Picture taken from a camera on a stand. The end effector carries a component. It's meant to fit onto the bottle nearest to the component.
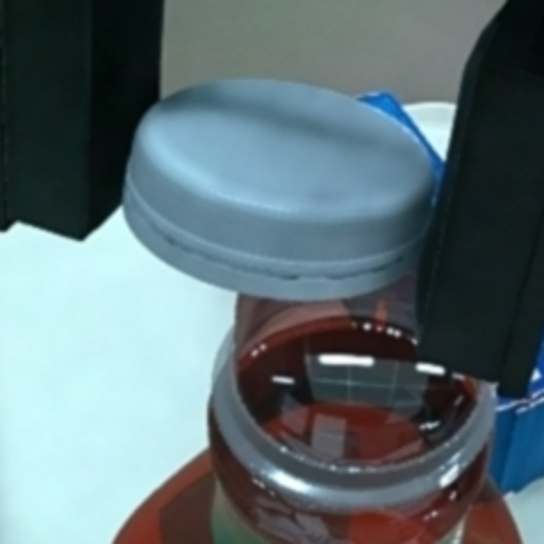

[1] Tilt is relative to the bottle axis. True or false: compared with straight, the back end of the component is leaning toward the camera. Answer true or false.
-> false

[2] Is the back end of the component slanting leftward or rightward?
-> It slants rightward.

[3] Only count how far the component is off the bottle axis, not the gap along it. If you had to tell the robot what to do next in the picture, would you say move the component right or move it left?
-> I'd say move it right.

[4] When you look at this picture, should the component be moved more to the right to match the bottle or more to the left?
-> right

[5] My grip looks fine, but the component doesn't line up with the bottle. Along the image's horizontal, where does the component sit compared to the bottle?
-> To the left of it.

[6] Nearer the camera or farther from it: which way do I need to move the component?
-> Nearer the camera.

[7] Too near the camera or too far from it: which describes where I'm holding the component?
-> Too far from it.

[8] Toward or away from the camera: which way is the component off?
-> Away from the camera
